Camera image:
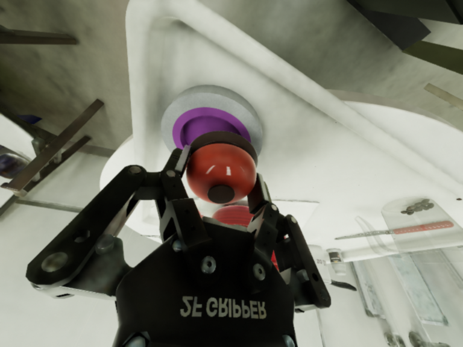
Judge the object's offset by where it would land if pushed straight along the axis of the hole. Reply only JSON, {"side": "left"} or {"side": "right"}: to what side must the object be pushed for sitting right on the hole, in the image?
{"side": "left"}
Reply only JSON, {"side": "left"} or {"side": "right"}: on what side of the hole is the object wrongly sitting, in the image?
{"side": "right"}
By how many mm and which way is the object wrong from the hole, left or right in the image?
15 mm right
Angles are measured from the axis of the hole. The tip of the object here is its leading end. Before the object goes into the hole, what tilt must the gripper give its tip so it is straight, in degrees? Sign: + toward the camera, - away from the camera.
+7°
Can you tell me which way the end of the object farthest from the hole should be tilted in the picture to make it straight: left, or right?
Left
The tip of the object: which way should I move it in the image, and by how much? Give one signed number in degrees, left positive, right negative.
-3°
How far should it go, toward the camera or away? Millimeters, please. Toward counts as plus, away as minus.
-6 mm
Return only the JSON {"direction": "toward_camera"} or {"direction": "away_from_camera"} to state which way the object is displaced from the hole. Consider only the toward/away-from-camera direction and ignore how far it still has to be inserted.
{"direction": "toward_camera"}
